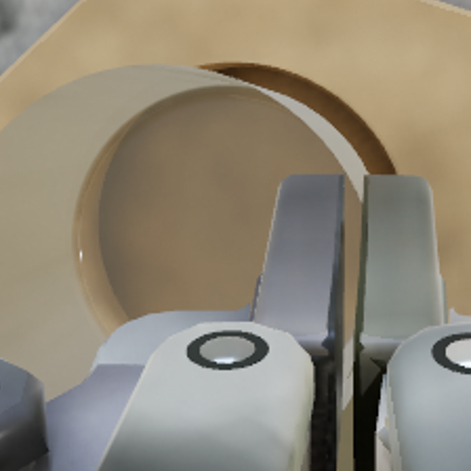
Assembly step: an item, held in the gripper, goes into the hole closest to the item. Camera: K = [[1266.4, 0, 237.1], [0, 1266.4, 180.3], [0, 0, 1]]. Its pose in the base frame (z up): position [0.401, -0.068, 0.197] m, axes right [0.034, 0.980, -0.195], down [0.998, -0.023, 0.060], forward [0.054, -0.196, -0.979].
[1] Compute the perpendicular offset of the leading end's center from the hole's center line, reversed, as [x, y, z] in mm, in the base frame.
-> [0.0, 0.0, 0.0]
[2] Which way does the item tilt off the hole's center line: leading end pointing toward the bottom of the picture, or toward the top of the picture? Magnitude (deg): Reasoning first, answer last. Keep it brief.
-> Leading end at (227, 241)
30 mm back along its center line: (187, 266)
If it were straight, that would be at (175, 268)
The difference has a component of 2.5 px toward the top of the picture
At about 8.54 px/mm, that's 2.5 / 8.54 = 0.3 mm
Its rear end leans asin(0.3 / 30) = 1° that way, so its leading end points toward the bottom of the picture
Final answer: down, 1°
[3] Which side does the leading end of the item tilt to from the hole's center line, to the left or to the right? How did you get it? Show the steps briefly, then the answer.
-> Leading end at (227, 241)
30 mm back along its center line: (187, 266)
If it were straight, that would be at (175, 268)
The difference has a component of 11.4 px to the right
At about 8.35 px/mm, that's 11.4 / 8.35 = 1.4 mm
Its rear end leans asin(1.4 / 30) = 3° that way, so its leading end points to the left
Final answer: left
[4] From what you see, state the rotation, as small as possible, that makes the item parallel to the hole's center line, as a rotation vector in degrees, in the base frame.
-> [3, 0, 0]
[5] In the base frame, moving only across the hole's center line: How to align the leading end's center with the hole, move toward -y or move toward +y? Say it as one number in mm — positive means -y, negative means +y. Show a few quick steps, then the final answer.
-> Move to the right ≈ 0.0 mm, along [0.03, 1.00, 0.00]
Move toward the bottom of the picture ≈ 0.0 mm, along [1.00, -0.03, 0.00]
y: 0.0 × 1.0 + 0.0 × -0.03 = 0.0 mm
Final answer: 0.0
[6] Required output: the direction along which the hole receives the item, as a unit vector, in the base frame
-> [0.00, 0.00, -1.00]
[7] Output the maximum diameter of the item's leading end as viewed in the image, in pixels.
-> 309 px
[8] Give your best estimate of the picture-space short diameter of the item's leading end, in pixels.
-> 302 px
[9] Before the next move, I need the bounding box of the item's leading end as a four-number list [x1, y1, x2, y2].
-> [77, 86, 383, 393]
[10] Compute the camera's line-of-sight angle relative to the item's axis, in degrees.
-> 11°
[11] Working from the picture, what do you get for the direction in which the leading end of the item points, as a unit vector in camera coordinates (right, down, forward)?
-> [0.15, -0.05, 0.99]
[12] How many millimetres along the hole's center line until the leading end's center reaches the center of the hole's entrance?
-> Hard to tell from nearly end-on: probably 0 to 18 mm. A look from the side would help.
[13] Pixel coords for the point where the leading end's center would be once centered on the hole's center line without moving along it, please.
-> (227, 240)
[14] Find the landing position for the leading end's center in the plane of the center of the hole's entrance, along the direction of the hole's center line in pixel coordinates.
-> (232, 238)
